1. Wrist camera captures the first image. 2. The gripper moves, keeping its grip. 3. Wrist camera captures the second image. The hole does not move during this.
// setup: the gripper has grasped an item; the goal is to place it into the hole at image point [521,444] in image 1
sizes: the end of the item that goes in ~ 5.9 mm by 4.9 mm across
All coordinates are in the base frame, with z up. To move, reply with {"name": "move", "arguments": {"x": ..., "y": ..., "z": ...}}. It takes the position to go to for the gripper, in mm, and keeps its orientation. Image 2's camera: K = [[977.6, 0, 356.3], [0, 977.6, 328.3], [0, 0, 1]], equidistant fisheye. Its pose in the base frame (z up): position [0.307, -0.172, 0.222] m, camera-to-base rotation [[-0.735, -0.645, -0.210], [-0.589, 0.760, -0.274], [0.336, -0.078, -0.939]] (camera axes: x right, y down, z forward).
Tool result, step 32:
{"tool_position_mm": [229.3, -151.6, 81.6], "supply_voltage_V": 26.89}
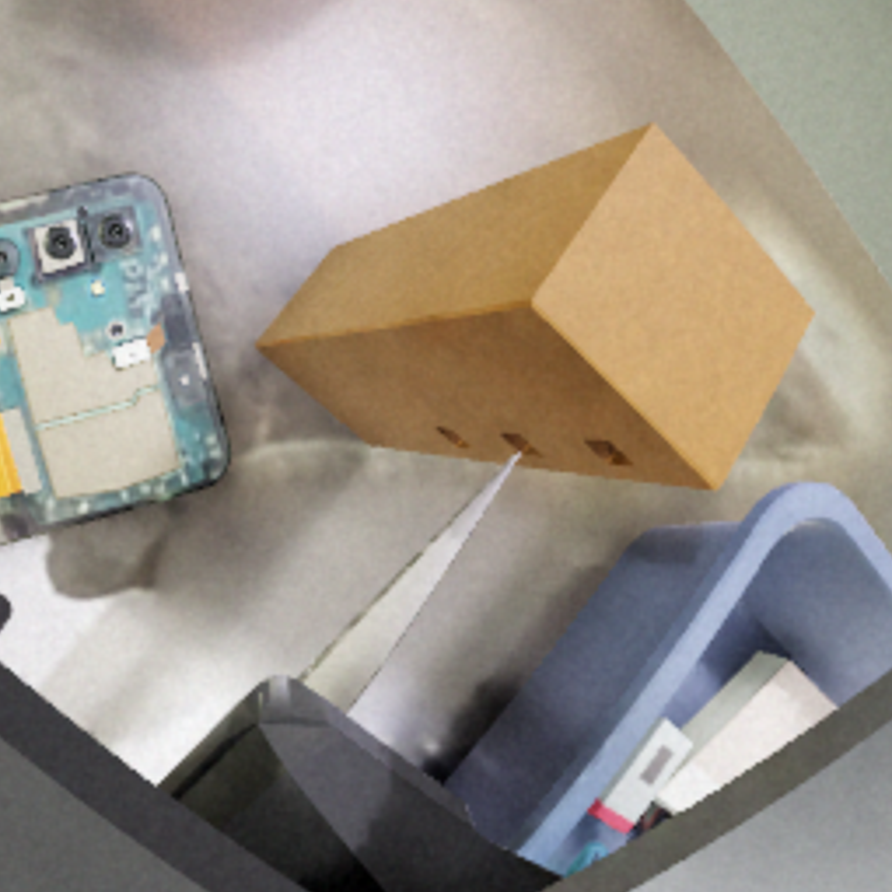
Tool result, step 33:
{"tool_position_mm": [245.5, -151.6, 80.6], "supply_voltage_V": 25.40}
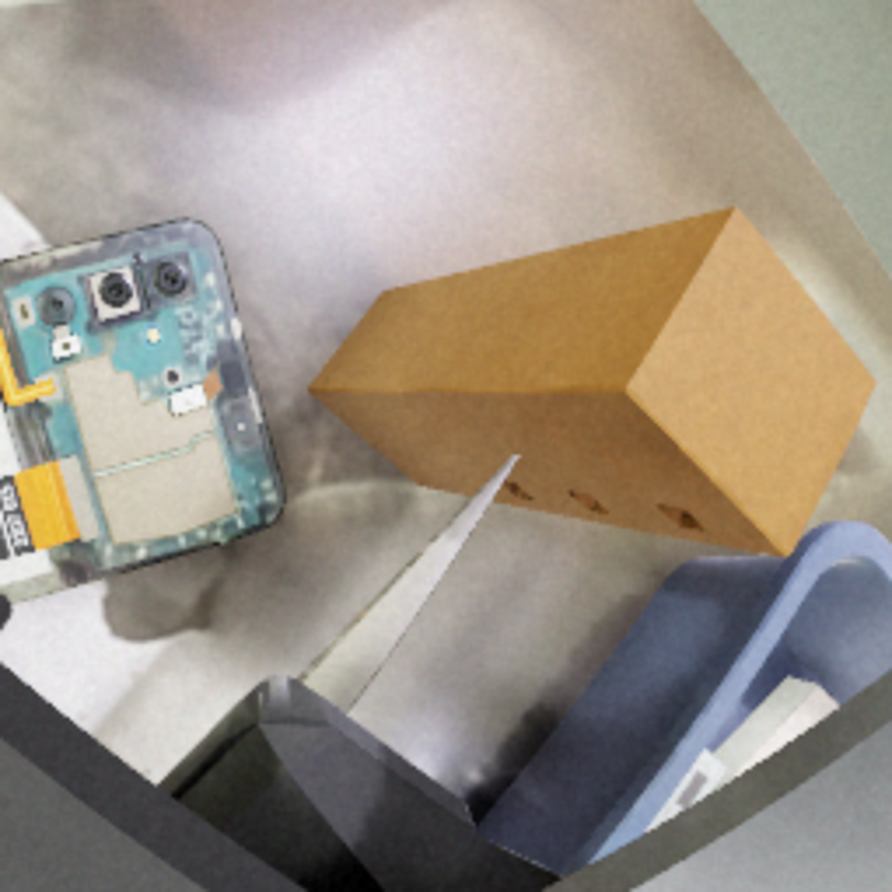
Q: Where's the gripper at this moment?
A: [245.5, -151.6, 80.6]
